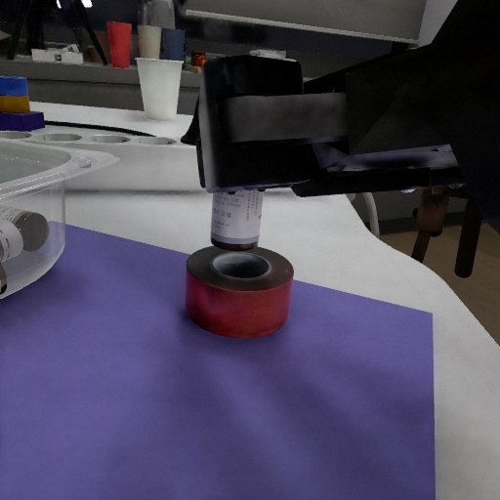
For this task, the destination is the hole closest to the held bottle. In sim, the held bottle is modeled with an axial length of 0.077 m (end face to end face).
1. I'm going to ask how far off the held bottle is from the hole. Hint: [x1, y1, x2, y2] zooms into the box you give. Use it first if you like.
[170, 170, 300, 300]
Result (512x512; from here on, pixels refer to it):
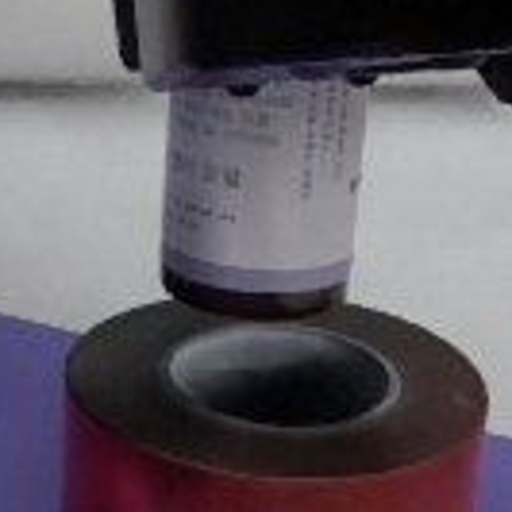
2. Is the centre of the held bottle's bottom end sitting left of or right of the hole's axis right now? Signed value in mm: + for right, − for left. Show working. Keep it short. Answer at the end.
Bottom at (253,291), hole at (282,374)
Gap along the axis ≈ 8.3 mm
Pushed straight in, it lands at (249,352)
Its miss has a component of 35.0 px left
Scale that way ≈ 8.1 px/mm
Offset = 35.0 / 8.1 = 4.3 mm
So: -4.3
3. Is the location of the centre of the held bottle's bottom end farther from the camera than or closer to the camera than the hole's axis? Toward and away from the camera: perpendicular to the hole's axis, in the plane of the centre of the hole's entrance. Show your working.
Bottom at (253,291), hole at (282,374)
Gap along the axis ≈ 8.3 mm
Pushed straight in, it lands at (249,352)
Its miss has a component of 19.3 px farther from the camera
Scale that way ≈ 3.45 px/mm
Offset = 19.3 / 3.45 = 5.6 mm
So: farther
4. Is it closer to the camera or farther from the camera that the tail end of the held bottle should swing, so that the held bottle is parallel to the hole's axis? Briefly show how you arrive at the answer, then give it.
If it were straight, the held bottle would be seen about 67° from end-on
It's seen about 71° from end-on
Its tail end leans 71 - 67 = 4° farther from the camera, so its bottom points closer to the camera
So: closer
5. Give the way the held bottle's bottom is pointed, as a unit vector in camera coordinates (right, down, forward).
[-0.09, 0.94, 0.34]
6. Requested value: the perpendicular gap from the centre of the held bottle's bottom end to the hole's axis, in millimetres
7.1
